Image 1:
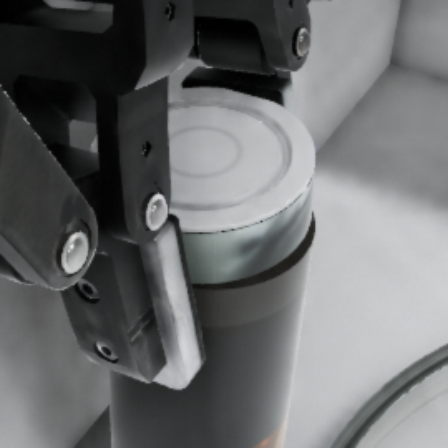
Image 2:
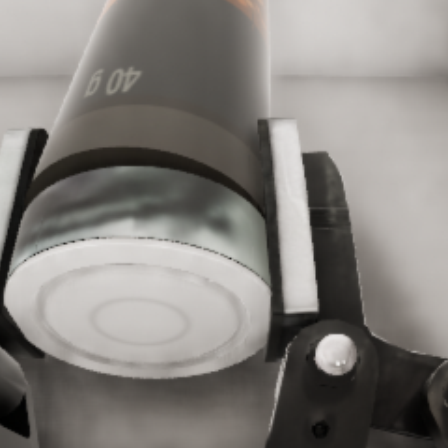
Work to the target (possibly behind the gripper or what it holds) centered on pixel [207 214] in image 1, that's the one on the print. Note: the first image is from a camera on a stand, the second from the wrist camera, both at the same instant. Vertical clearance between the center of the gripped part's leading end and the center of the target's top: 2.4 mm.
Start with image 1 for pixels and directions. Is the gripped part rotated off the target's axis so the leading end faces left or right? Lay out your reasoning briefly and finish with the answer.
Leading end at (202, 203)
10 mm back along its center line: (201, 162)
If it were straight, that would be at (204, 160)
The difference has a component of 3.3 px left
At about 5.53 px/mm, that's 3.3 / 5.53 = 0.6 mm
Its back end leans asin(0.6 / 10) = 3° that way, so its leading end points right
So: right
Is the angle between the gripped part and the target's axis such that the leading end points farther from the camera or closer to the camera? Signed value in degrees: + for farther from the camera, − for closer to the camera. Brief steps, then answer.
If it were straight, the gripped part would be seen about 52° from end-on
It's seen about 48° from end-on
Its back end leans 52 - 48 = 4° closer to the camera, so its leading end points farther from the camera
So: 4
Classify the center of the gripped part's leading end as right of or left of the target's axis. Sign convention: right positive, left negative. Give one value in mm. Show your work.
Leading end at (202, 203), target at (207, 214)
Gap along the axis ≈ 2.4 mm
Pushed straight on, it lands at (202, 213)
Its miss has a component of 5.2 px left
Scale that way ≈ 5.29 px/mm
Offset = 5.2 / 5.29 = 1.0 mm
So: -1.0
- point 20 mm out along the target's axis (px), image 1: (211, 126)
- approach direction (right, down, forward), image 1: [0.02, 0.83, 0.56]
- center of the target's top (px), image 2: (145, 238)
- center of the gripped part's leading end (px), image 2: (145, 253)
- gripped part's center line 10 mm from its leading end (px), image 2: (141, 307)
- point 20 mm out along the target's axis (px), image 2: (123, 348)
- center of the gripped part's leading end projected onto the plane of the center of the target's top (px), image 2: (147, 242)
